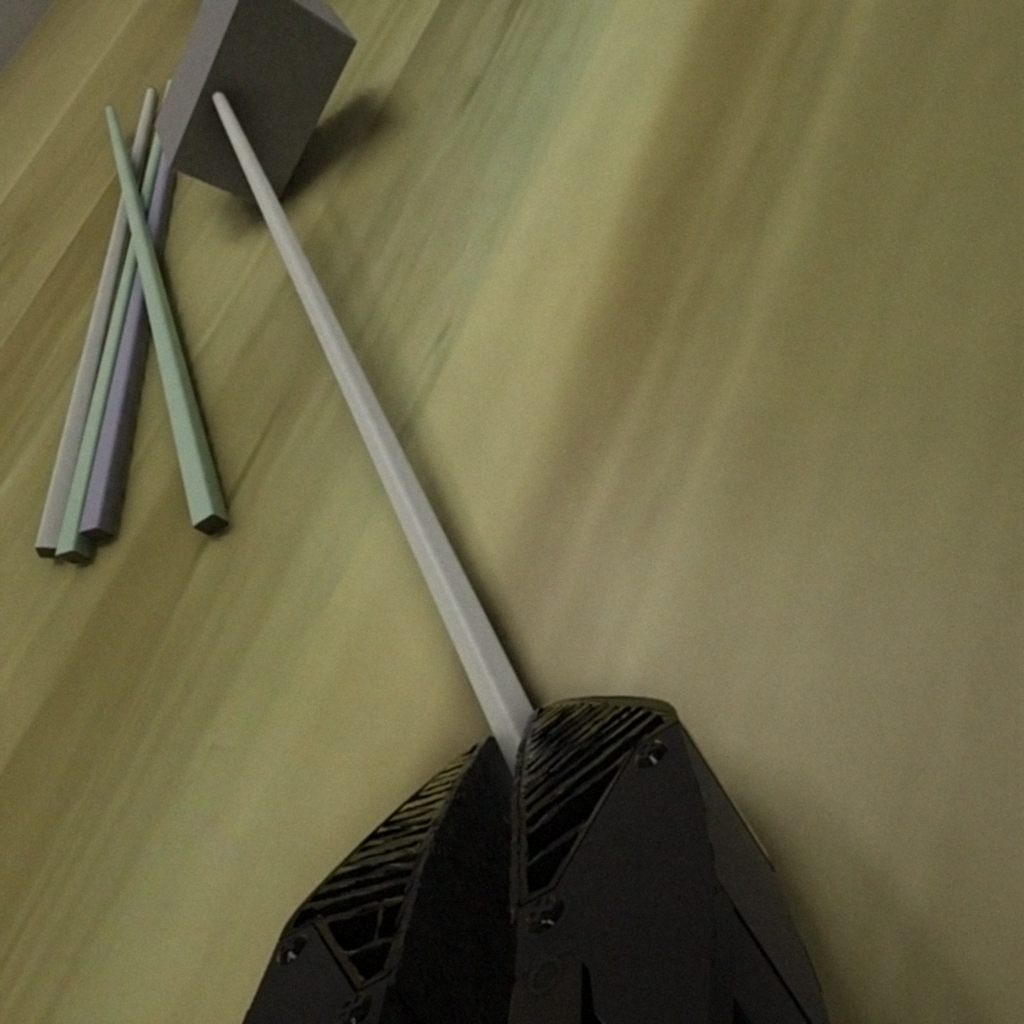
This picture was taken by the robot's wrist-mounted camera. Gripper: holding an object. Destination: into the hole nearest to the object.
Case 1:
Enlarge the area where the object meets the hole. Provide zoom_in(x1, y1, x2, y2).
zoom_in(160, 60, 260, 160)
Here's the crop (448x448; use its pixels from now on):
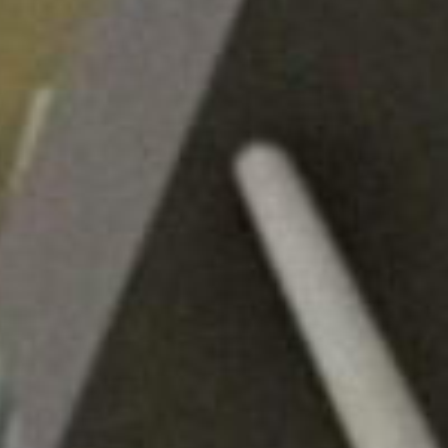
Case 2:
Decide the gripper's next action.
Swing the object's back end 9.0° closer to the camera, pivoting on its leading end. Move the object 3.2 mm farther from the camera. Then guide it straight in.
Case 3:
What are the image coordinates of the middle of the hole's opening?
(275, 201)
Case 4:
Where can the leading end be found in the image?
(261, 164)
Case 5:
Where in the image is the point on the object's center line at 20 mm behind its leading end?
(341, 332)
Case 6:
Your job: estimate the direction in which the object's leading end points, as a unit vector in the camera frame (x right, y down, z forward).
[-0.43, -0.80, 0.42]
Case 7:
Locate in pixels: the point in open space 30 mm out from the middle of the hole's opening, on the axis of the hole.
(364, 395)
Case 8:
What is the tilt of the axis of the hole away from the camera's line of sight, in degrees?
23.9
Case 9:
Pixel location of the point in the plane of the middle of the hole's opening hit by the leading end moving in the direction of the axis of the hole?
(257, 155)
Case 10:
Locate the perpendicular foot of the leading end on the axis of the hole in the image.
(279, 209)
